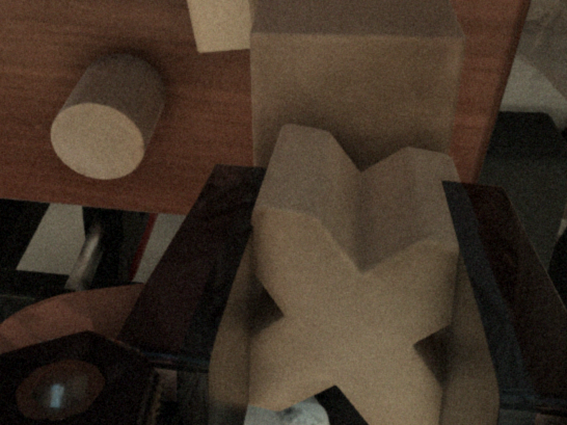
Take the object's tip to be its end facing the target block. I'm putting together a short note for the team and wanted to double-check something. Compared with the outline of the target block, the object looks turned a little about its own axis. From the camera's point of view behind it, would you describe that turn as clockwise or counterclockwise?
Clockwise

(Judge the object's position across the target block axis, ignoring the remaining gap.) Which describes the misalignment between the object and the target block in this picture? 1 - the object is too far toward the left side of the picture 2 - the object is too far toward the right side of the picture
1

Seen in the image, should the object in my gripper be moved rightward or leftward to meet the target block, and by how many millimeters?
Rightward, 1 mm

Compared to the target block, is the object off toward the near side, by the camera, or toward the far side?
Toward the far side, 10 mm.

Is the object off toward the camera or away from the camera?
away from the camera

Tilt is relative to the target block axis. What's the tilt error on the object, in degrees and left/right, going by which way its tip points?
2° right

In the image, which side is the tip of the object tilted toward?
Right

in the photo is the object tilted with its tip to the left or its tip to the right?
right

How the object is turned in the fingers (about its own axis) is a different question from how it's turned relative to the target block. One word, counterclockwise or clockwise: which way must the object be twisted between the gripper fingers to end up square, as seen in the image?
counterclockwise

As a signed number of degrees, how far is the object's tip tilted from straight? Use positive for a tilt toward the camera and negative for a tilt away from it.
-16°

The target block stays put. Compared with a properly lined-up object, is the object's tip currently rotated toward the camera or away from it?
The tip is rotated 16° away from the camera.
